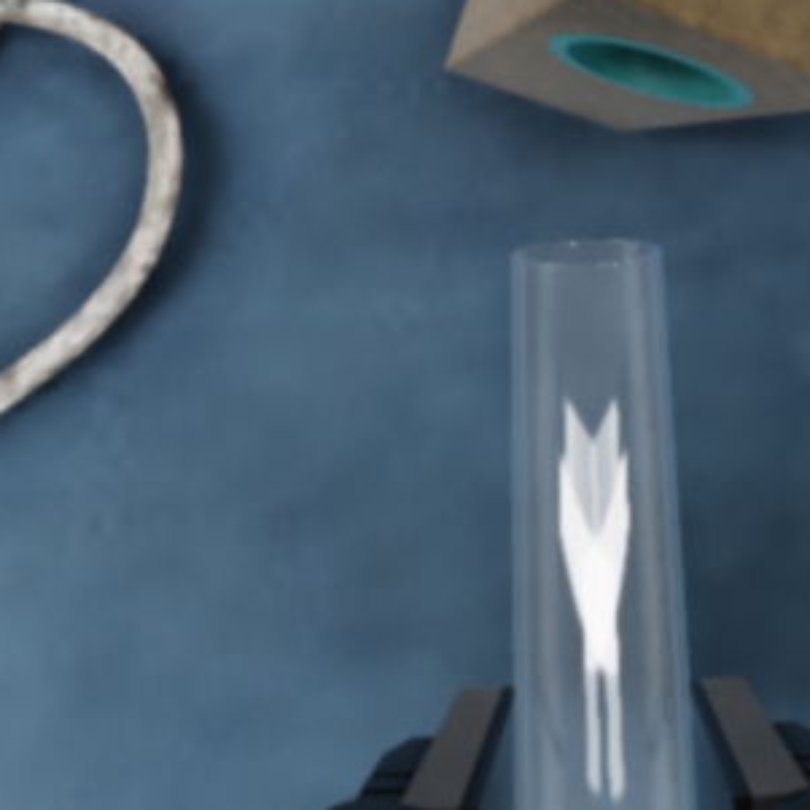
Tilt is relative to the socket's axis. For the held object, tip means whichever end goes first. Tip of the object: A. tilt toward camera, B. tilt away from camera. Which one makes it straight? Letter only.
A
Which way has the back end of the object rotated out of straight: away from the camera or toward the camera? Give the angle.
Toward the camera, 10°
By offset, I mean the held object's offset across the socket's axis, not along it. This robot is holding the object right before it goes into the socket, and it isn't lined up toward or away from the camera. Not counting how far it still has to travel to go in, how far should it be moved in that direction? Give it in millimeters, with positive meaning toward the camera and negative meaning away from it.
+13.4 mm
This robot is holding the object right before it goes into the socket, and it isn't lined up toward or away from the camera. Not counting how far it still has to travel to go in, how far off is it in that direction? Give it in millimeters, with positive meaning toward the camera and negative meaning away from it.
-13.4 mm
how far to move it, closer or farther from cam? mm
closer, 13.4 mm
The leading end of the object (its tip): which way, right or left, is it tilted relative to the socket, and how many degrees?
Left, 18°
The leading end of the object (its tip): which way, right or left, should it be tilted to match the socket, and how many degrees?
Right, 18°
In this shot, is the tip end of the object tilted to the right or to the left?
It's tilted to the left.
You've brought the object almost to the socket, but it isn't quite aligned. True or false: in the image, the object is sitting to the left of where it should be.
True
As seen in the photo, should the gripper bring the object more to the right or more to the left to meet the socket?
It should bring it more to the right.
